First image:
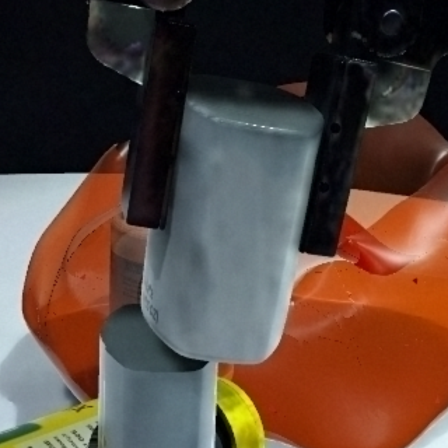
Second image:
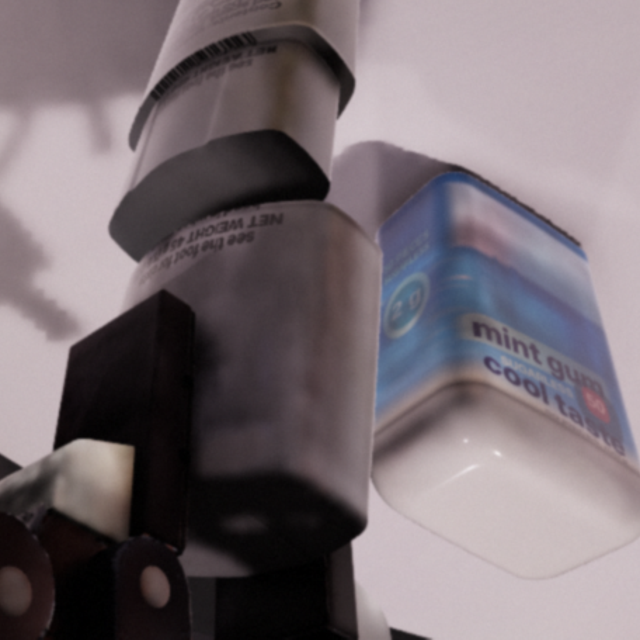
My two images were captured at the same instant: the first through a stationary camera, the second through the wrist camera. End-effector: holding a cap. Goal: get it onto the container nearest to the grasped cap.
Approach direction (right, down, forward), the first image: [-0.09, 0.92, 0.39]
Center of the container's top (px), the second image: (213, 211)
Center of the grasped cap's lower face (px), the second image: (247, 274)
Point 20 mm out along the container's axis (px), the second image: (194, 298)
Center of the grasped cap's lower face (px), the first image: (211, 312)
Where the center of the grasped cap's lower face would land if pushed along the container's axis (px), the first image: (210, 335)
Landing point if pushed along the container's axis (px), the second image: (250, 252)
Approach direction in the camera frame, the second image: [0.19, -0.68, 0.71]
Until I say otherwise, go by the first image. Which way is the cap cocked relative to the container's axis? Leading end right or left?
Left
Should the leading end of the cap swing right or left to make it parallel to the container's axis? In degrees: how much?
5.3 degrees right
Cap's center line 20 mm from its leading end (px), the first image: (226, 224)
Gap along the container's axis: 5 mm
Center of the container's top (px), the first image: (160, 333)
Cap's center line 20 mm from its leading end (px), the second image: (231, 374)
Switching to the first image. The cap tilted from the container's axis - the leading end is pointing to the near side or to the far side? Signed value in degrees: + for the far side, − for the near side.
+3.8
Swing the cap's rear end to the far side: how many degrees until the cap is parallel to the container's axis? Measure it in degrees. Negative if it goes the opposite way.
+3.8
